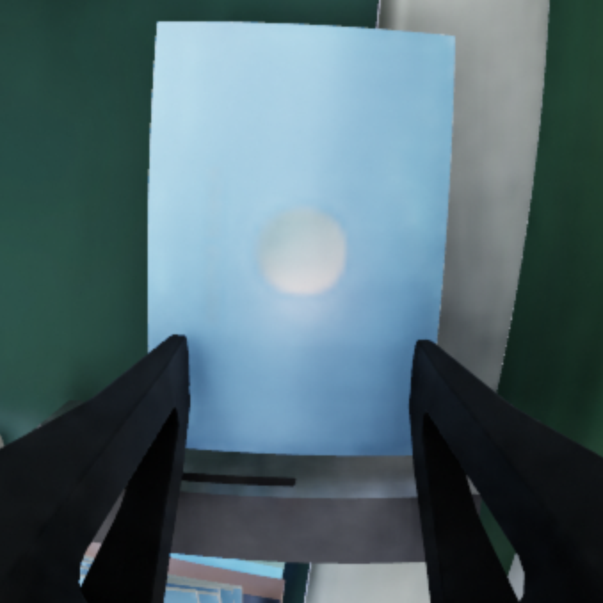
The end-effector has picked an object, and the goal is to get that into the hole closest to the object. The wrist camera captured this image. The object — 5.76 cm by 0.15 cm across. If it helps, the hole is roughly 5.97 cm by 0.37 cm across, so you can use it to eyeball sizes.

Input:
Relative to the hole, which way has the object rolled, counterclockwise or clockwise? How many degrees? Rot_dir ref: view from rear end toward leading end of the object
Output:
counterclockwise, 6.7°
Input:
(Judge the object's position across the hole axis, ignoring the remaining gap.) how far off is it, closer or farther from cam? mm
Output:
closer, 7.2 mm
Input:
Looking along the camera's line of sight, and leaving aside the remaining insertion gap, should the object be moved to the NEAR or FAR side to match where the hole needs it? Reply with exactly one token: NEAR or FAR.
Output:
FAR
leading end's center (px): (288, 453)
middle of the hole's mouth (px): (161, 474)
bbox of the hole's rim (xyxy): [42, 457, 296, 486]
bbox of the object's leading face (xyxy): [152, 444, 423, 456]
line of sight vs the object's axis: 61.2°
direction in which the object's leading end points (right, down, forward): [-0.05, 0.99, 0.10]
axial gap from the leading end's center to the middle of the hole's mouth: 6.8 mm
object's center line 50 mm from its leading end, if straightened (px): (275, 214)
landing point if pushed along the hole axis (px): (289, 480)
